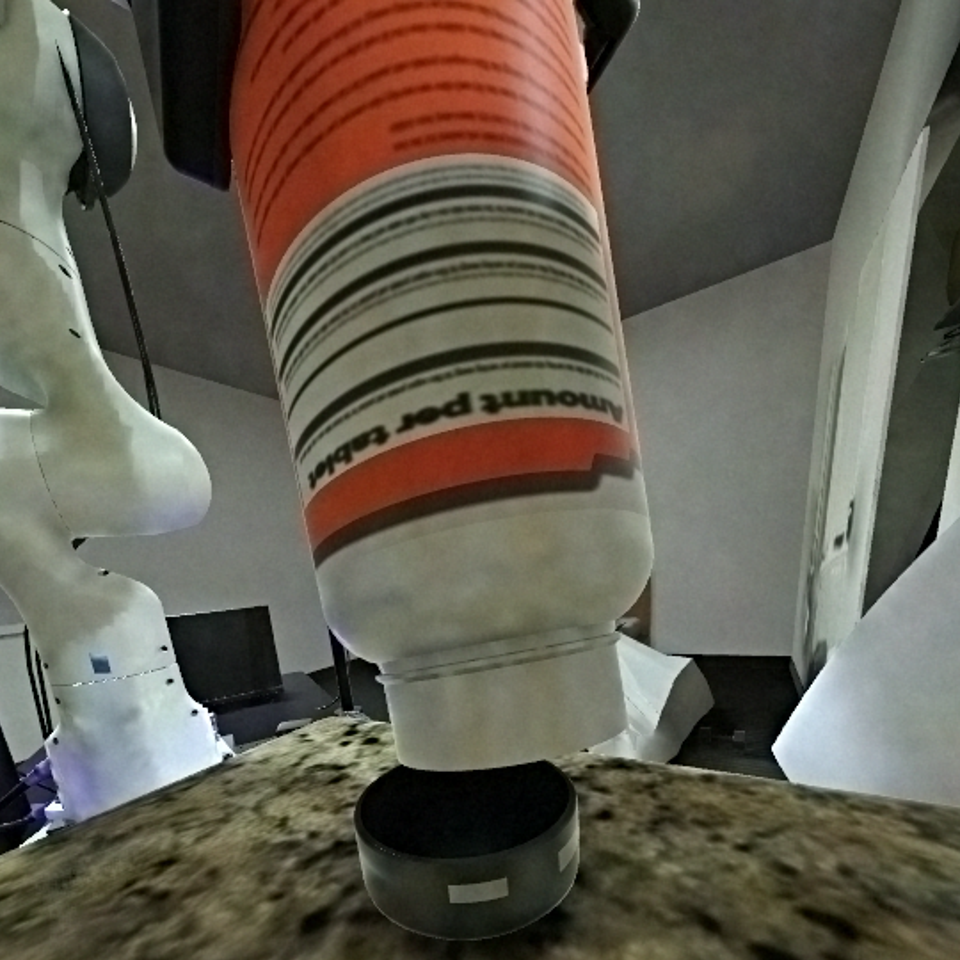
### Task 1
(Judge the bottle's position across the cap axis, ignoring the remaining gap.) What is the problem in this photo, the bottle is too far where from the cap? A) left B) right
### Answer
B

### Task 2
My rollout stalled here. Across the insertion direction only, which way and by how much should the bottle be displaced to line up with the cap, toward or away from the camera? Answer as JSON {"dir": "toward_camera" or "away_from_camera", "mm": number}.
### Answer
{"dir": "away_from_camera", "mm": 4.4}

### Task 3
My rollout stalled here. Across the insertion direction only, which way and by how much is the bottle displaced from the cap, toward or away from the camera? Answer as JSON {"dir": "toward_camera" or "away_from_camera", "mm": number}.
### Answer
{"dir": "toward_camera", "mm": 4.4}

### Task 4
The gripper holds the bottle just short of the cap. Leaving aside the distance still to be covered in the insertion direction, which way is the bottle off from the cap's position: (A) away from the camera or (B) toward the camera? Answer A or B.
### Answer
B

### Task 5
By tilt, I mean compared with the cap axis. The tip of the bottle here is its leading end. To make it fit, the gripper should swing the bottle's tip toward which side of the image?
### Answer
Left

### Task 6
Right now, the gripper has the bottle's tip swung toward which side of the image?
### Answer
Right

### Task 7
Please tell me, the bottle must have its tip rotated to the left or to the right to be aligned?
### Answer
To the left.

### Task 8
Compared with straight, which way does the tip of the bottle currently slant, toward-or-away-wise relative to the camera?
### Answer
Toward the camera

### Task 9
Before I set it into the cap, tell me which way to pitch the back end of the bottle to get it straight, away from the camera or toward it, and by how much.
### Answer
Toward the camera by 11°

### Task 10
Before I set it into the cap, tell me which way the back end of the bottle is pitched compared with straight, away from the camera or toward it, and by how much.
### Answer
Away from the camera by 11°
